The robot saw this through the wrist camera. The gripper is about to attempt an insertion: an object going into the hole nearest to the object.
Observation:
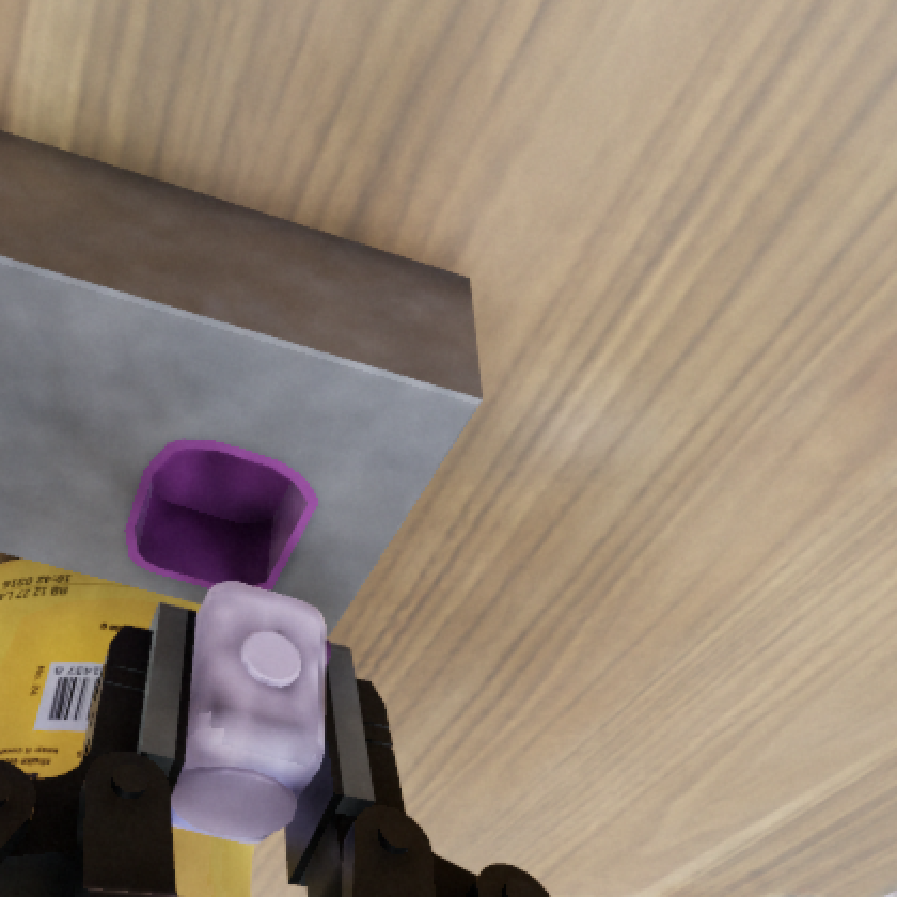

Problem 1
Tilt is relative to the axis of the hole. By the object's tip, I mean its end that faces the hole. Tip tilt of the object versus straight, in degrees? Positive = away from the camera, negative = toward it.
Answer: +3°

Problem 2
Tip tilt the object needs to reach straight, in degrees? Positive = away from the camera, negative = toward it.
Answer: -3°

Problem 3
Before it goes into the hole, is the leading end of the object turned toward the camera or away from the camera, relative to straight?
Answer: away

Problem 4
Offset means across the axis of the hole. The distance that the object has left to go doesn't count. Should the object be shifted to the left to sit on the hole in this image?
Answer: Yes

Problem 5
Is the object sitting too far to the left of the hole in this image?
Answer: No

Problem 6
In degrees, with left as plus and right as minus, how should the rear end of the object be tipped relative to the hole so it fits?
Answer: +2°

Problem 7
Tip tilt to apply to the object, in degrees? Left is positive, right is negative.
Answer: -2°

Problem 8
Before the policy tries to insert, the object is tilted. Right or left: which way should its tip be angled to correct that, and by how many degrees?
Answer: Right, 2 degrees

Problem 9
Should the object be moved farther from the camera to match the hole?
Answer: No

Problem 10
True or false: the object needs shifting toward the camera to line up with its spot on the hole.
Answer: True
